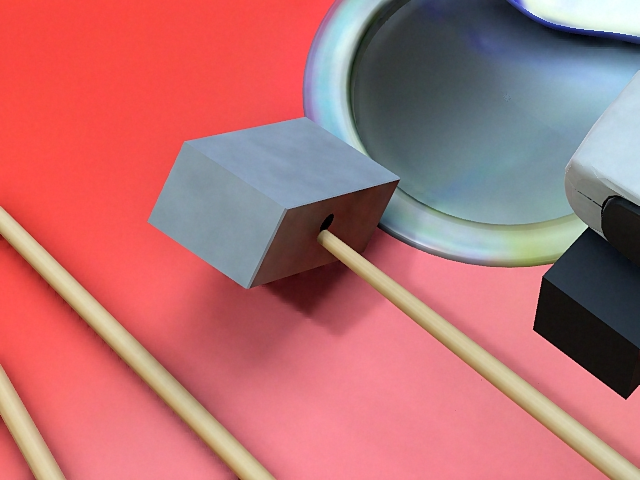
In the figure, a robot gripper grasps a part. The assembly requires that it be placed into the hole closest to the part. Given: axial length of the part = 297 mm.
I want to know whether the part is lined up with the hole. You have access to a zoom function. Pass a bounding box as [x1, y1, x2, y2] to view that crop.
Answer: [250, 170, 420, 340]
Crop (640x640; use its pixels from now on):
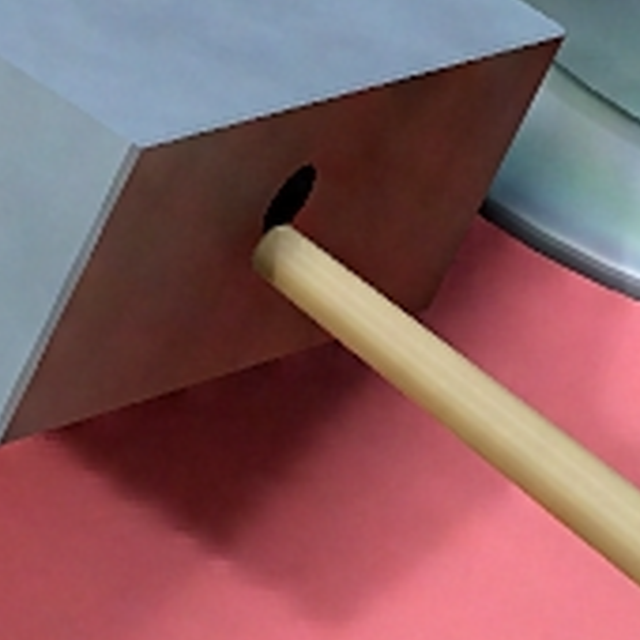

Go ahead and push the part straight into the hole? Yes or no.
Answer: No. Tilt the part's back end 5° up in the image and 4° toward the camera, pivoting on its leading end. Move the part 4 mm up in the image and 6 mm away from the camera. Then push it straight in.

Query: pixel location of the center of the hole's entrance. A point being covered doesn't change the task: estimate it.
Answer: [289, 201]

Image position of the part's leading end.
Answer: [265, 243]

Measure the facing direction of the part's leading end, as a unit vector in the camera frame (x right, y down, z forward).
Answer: [-0.76, -0.60, 0.27]

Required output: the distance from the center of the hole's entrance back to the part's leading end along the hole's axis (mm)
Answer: 2 mm

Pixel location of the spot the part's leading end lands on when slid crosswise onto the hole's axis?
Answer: [312, 216]

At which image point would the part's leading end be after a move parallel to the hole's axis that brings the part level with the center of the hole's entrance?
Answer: [241, 227]
